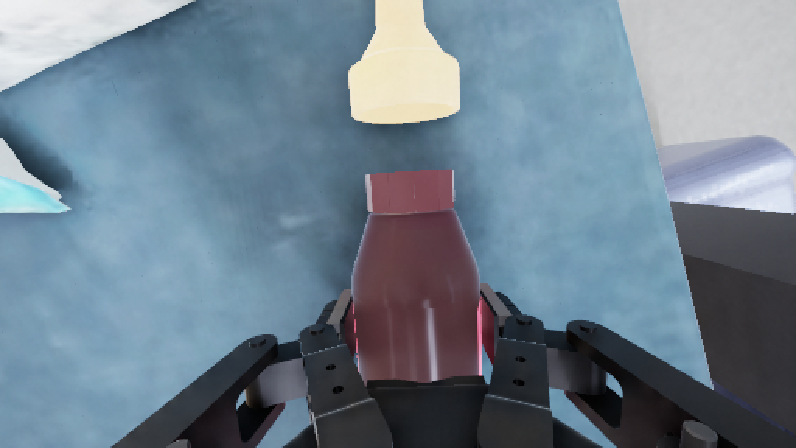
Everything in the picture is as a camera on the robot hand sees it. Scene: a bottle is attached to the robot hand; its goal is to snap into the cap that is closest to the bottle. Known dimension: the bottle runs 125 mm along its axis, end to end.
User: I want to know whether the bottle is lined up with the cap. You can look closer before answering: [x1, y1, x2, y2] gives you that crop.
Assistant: [250, 30, 620, 400]
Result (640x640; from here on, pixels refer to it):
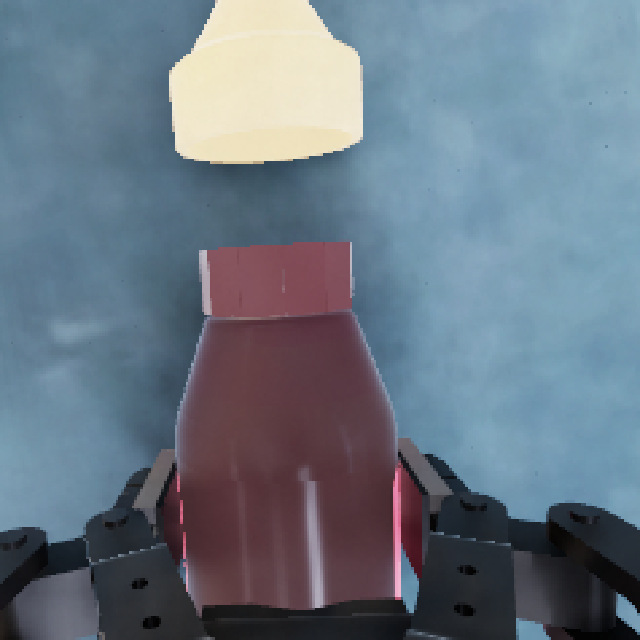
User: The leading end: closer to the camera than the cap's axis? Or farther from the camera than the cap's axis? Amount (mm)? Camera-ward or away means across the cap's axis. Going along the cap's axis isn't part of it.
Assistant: Unclear from this view: somewhere between 7 mm closer and 7 mm farther. A closer look or another angle would help.
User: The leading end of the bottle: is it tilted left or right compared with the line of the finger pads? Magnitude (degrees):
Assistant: 0°
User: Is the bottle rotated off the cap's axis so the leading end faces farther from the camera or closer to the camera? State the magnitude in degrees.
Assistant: 1° farther
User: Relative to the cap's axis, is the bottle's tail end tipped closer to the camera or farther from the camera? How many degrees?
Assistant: 1° closer
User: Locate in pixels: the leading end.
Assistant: (275, 246)
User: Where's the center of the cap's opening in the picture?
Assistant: (269, 146)
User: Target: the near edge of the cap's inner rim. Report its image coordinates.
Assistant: (267, 128)
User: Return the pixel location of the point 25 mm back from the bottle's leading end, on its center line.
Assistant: (280, 347)
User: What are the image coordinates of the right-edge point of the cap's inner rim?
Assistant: (352, 140)
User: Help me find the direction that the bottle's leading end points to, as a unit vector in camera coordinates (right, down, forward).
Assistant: [-0.06, -0.99, -0.14]
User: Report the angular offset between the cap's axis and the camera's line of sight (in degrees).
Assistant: 80
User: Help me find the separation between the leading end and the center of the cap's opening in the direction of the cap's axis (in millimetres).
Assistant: 23
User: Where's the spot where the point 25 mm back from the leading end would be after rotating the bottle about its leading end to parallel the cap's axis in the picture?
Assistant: (281, 346)
